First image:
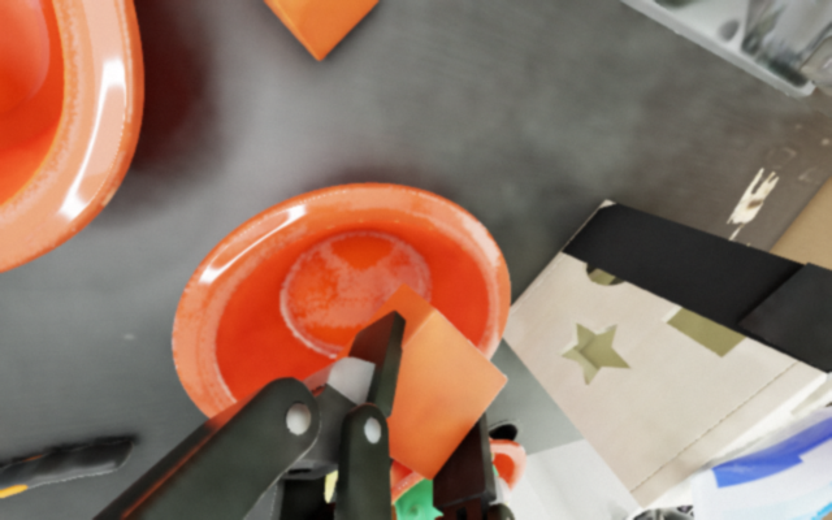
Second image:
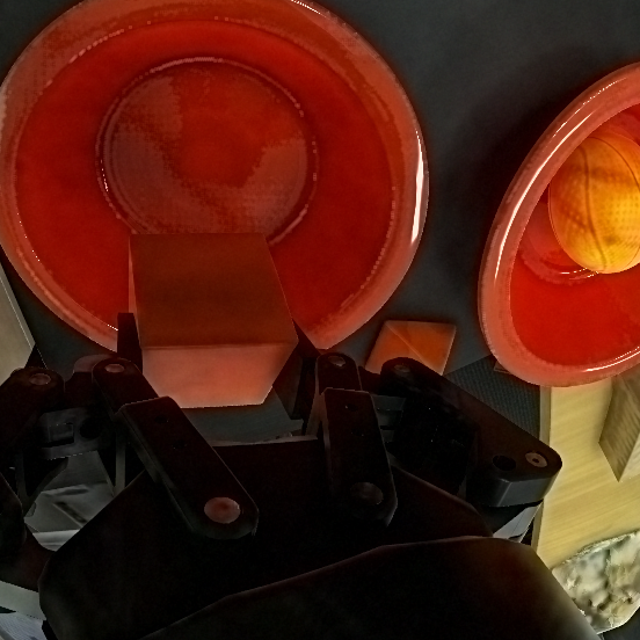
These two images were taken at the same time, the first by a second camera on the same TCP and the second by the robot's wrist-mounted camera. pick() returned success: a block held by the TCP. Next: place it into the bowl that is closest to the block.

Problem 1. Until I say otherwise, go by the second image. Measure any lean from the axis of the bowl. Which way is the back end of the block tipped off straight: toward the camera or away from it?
The back end is tipped away from the camera.

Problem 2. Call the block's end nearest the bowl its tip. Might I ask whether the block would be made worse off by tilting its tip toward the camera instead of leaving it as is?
Yes

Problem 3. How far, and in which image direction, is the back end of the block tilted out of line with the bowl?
14° to the right

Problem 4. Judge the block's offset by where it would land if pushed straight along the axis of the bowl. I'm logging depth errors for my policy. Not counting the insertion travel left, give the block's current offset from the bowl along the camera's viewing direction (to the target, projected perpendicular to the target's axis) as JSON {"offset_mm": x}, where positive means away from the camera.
{"offset_mm": 15.3}

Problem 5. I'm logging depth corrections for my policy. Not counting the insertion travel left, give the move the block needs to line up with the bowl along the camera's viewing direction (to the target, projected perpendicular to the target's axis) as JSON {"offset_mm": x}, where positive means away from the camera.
{"offset_mm": -15.3}

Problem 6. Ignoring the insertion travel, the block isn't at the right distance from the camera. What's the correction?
Bring it closer to the camera.
